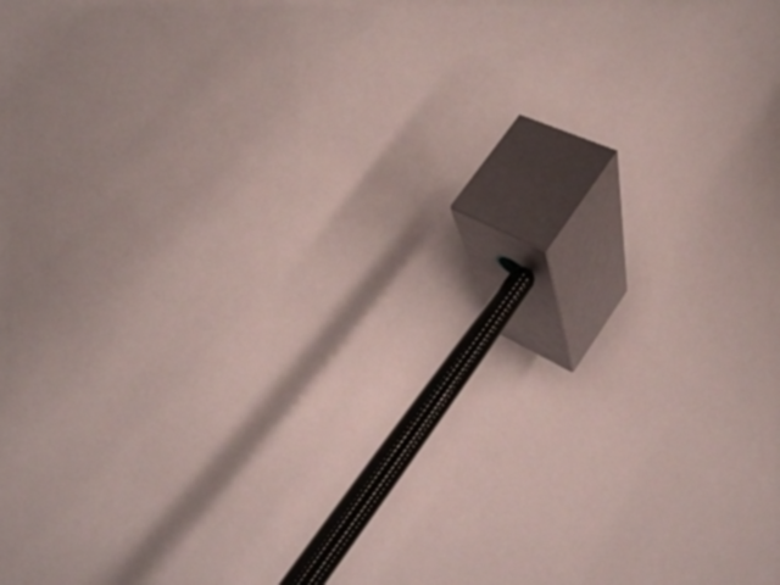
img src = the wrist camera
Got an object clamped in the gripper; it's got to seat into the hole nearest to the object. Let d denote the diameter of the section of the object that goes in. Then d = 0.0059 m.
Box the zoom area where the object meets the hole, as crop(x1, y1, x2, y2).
crop(470, 220, 600, 350)
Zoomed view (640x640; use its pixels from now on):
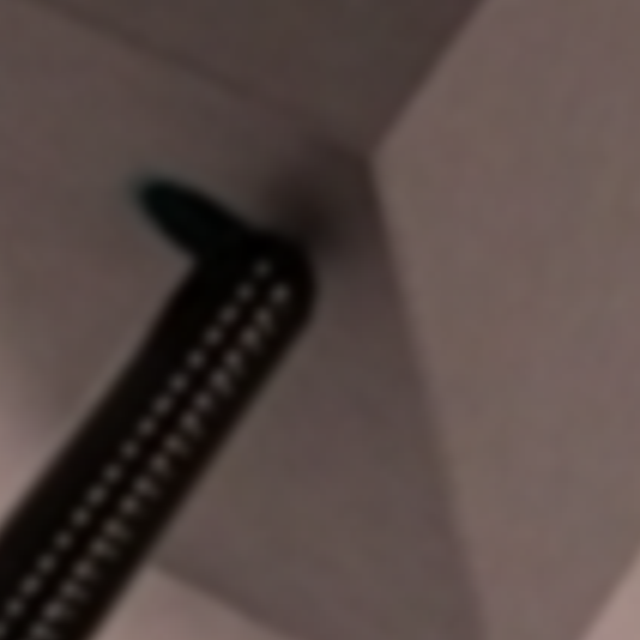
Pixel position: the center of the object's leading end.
(287, 246)
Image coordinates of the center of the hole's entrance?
(209, 233)
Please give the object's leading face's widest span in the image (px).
114 px
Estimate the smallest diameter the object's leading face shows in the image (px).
50 px
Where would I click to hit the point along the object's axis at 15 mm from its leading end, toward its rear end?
(95, 514)
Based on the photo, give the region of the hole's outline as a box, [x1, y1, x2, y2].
[140, 181, 279, 285]
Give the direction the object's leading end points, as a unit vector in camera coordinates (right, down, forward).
[0.58, -0.74, 0.33]
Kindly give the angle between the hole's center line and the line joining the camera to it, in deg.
69 degrees
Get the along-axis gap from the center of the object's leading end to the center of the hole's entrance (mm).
0.1 mm
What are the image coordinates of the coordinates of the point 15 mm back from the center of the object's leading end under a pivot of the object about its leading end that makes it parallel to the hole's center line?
(91, 523)
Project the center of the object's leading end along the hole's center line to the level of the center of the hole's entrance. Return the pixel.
(288, 244)
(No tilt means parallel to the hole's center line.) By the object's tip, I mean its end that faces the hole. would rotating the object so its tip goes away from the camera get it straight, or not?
no
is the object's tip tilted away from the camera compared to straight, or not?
yes
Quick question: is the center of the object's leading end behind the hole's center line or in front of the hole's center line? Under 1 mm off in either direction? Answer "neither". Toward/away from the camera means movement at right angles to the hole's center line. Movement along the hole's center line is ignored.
In front
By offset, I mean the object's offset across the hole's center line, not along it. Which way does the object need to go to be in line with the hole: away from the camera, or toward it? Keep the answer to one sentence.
It needs to go away from the camera.
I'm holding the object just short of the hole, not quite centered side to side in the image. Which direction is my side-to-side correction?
Leftward.
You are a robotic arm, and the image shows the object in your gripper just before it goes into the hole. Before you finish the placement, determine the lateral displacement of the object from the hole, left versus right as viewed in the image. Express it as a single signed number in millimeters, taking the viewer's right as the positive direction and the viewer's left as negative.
+3.0 mm
